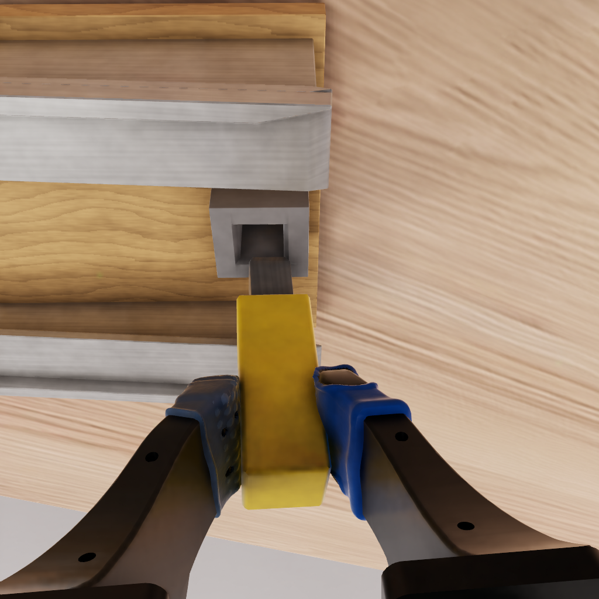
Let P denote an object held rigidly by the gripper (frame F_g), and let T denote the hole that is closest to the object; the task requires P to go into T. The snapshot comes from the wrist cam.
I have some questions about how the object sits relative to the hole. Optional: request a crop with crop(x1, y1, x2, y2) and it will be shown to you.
crop(150, 170, 380, 400)
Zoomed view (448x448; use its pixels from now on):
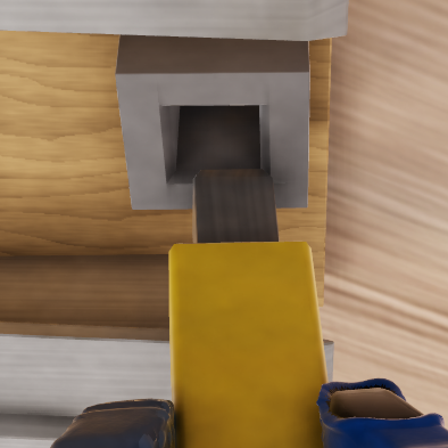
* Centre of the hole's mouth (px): (216, 145)
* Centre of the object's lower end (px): (230, 190)
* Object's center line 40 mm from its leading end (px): (247, 403)
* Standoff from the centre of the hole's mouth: 1.4 mm
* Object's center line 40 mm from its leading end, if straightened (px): (226, 401)
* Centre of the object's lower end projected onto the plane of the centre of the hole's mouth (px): (230, 184)
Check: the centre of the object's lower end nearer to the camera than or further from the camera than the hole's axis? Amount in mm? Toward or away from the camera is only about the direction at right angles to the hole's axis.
Further, 8.2 mm
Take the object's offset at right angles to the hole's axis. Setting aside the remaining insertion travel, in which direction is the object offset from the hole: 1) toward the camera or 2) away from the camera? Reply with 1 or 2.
2
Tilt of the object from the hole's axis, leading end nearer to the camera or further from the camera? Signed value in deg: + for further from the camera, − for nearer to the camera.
-1
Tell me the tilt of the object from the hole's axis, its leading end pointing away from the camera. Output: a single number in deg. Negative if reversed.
-1
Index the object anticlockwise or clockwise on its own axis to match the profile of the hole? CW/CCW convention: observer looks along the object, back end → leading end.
Anticlockwise
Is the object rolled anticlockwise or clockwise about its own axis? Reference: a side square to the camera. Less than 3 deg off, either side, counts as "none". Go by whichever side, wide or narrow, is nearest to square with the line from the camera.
Clockwise
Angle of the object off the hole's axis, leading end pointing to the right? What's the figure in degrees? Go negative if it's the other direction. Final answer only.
-4
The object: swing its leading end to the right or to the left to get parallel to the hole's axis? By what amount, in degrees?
Right, 4 deg
